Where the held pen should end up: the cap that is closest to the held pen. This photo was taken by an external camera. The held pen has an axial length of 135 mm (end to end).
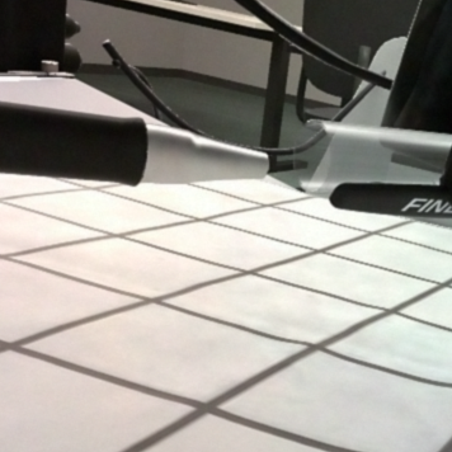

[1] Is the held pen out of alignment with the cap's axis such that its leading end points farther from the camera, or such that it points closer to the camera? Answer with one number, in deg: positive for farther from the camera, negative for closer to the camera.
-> -10
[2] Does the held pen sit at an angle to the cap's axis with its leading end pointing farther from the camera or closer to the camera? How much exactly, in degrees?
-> Closer, 10°
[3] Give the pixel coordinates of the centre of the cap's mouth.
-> (311, 156)
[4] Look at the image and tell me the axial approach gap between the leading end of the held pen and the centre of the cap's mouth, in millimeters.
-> 2 mm
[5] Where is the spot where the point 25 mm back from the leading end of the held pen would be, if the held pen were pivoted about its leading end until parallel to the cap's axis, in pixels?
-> (53, 154)
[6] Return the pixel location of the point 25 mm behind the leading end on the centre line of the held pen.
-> (46, 142)
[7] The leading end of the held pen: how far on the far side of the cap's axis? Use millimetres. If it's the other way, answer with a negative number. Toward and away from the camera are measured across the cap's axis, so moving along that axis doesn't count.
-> 8
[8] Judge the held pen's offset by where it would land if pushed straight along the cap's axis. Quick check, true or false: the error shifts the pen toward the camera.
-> False
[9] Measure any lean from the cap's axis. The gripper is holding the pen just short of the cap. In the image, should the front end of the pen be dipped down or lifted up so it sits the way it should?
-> up
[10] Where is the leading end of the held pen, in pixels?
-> (266, 166)
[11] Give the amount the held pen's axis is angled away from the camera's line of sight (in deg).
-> 73°
